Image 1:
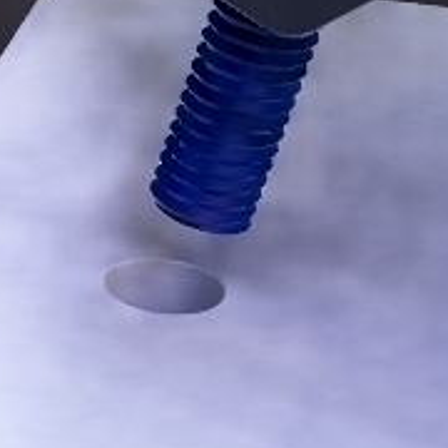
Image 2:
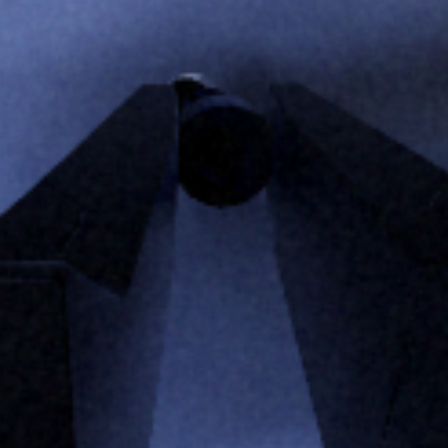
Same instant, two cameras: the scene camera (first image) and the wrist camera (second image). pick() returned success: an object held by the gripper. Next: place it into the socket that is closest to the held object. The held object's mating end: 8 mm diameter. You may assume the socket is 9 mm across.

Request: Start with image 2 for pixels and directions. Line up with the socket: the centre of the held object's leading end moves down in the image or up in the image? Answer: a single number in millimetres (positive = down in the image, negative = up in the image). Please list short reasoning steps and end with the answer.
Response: Leading end at (207, 113), socket at (189, 102)
Gap along the axis ≈ 5.7 mm
Pushed straight in, it lands at (204, 114)
Its miss has a component of 11.2 px down in the image
Scale that way ≈ 6.44 px/mm
Offset = 11.2 / 6.44 = 1.7 mm
Answer: -1.7

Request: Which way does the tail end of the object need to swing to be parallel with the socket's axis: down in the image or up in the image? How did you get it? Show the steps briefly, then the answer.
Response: Leading end at (207, 113)
20 mm back along its center line: (218, 142)
If it were straight, that would be at (217, 113)
The difference has a component of 29.5 px down in the image
At about 7.89 px/mm, that's 29.5 / 7.89 = 3.7 mm
Its tail end leans asin(3.7 / 20) = 11° that way, so its leading end points up in the image
Answer: Up

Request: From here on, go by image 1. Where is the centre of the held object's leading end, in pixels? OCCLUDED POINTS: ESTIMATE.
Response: (198, 208)

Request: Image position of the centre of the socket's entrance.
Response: (164, 284)

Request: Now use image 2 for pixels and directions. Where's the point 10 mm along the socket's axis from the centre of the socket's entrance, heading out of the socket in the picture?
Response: (193, 101)

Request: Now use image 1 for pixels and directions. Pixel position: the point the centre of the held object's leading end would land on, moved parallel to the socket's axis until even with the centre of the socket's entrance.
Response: (190, 274)
